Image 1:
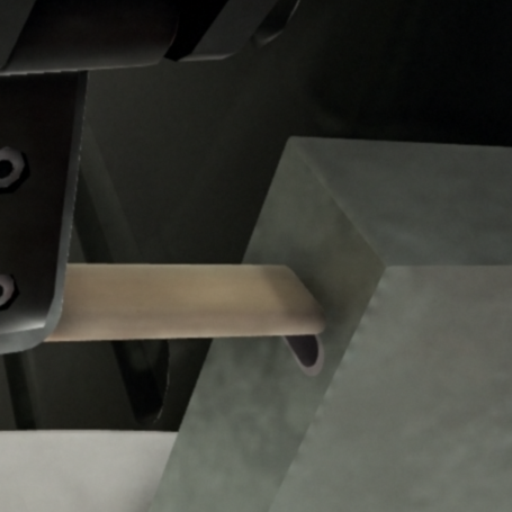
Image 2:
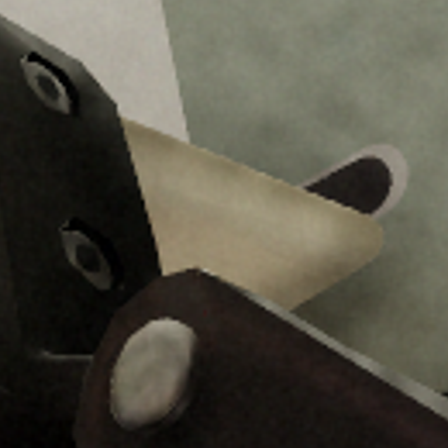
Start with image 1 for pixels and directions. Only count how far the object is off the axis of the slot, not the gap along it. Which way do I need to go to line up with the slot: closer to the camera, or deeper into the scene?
Deeper into the scene.

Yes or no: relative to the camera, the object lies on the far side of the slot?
No

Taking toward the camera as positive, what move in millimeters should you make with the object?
-4.6 mm

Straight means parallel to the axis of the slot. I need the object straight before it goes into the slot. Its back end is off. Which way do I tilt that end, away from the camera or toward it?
Away from the camera.

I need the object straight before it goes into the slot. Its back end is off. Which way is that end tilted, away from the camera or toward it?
Toward the camera.

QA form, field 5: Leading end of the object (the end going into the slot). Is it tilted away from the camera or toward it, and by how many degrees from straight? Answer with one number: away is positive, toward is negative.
8°

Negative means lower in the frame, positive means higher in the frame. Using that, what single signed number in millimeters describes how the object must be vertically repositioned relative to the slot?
-4.7 mm
